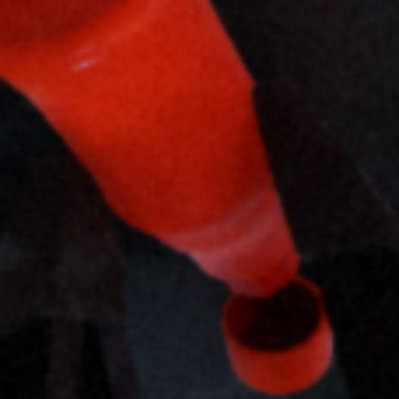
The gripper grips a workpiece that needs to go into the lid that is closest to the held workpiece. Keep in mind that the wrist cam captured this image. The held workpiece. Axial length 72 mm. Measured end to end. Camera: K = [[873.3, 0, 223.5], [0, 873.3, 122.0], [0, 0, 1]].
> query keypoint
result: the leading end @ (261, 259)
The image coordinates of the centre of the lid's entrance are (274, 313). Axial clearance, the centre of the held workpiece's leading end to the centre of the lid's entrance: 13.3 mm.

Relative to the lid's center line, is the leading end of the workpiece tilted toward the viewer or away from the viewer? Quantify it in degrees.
9° away
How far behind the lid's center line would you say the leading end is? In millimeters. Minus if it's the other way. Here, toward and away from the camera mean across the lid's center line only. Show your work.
Leading end at (261, 259), lid at (274, 313)
Gap along the axis ≈ 13.3 mm
Pushed straight in, it lands at (270, 307)
Its miss has a component of 6.0 px away from the viewer
Scale that way ≈ 4.09 px/mm
Offset = 6.0 / 4.09 = 1.5 mm
Answer: 1.5
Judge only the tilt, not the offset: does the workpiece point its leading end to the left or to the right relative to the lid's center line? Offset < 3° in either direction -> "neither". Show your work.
Leading end at (261, 259)
50 mm back along its center line: (142, 81)
If it were straight, that would be at (218, 25)
The difference has a component of 83.2 px to the left
At about 6.91 px/mm, that's 83.2 / 6.91 = 12.0 mm
Its rear end leans asin(12.0 / 50) = 14° that way, so its leading end points to the right
Answer: right
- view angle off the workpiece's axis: 37°
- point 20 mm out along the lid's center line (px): (260, 238)
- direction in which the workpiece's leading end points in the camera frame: [0.37, 0.61, 0.70]
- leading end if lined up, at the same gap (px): (265, 265)
